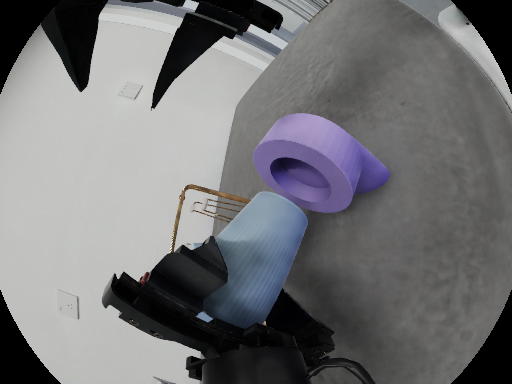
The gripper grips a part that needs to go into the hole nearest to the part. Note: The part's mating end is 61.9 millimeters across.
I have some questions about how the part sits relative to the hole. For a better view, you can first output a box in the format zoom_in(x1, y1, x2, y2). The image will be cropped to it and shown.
zoom_in(140, 120, 390, 370)
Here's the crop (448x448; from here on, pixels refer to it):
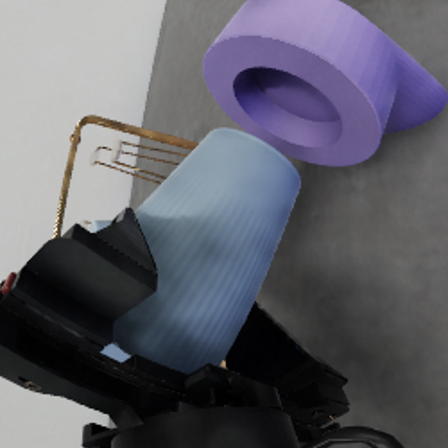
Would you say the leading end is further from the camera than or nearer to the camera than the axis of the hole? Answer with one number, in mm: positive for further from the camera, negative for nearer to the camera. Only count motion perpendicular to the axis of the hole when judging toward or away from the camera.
20.6
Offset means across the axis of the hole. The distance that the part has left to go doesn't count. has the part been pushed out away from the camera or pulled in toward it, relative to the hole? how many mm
pushed out away from the camera, 20.6 mm
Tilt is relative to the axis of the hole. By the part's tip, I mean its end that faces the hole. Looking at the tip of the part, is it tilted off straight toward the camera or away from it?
Away
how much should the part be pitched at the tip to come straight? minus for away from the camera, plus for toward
+2°
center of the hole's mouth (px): (285, 111)
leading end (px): (254, 161)
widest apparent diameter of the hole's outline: 121 px
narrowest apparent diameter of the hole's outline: 62 px
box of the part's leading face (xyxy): [209, 126, 301, 191]
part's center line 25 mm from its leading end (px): (230, 199)
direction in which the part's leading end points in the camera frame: [0.53, -0.75, 0.39]
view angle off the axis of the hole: 60 degrees
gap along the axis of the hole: 25.2 mm
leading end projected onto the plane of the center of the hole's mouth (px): (274, 125)
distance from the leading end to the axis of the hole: 20.6 mm
